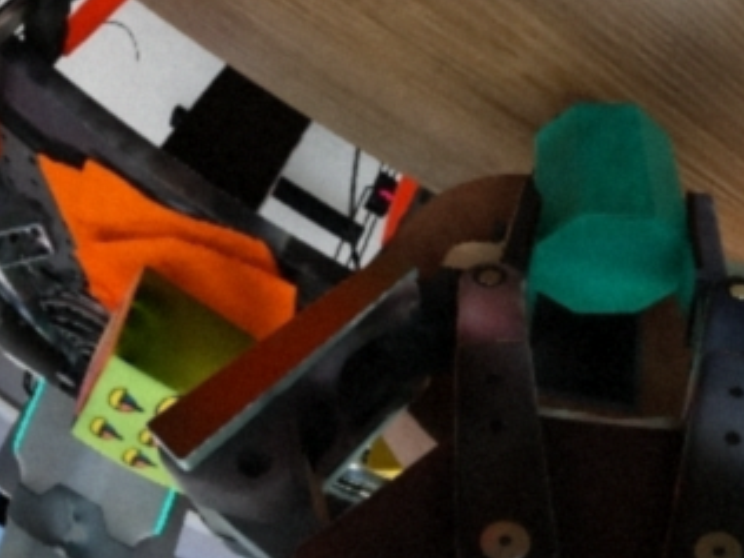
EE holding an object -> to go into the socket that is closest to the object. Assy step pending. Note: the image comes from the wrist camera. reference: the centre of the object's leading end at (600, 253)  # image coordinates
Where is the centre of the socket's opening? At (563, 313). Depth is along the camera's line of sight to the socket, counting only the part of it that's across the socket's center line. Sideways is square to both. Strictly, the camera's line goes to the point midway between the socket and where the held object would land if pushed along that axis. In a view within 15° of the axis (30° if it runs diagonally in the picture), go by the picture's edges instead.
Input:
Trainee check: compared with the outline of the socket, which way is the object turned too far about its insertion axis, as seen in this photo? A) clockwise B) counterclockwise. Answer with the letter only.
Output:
B

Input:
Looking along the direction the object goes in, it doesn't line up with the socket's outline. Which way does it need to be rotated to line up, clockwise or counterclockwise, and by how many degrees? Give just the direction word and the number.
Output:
clockwise 7

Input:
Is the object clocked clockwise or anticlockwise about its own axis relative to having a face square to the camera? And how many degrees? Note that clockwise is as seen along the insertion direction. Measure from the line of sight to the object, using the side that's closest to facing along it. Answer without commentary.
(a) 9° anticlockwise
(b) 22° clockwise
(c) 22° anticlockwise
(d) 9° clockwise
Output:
a

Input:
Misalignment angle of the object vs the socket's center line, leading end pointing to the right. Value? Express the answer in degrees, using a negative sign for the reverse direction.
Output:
15

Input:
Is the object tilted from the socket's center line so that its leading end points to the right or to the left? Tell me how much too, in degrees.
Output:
right, 15°

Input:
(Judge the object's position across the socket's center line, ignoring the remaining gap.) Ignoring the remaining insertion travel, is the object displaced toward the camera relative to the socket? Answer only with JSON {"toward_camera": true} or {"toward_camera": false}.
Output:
{"toward_camera": false}

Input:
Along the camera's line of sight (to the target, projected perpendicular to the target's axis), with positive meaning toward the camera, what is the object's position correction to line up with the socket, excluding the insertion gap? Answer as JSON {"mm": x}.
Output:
{"mm": 21.5}
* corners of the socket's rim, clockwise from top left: (502, 227), (638, 266), (632, 405), (470, 368)
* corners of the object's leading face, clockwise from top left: (566, 200), (627, 201), (640, 313), (569, 313)
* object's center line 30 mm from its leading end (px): (611, 175)
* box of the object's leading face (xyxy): [566, 200, 640, 313]
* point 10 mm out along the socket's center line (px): (574, 294)
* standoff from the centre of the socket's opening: 4.1 mm
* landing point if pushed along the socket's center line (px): (596, 261)
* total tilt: 15°
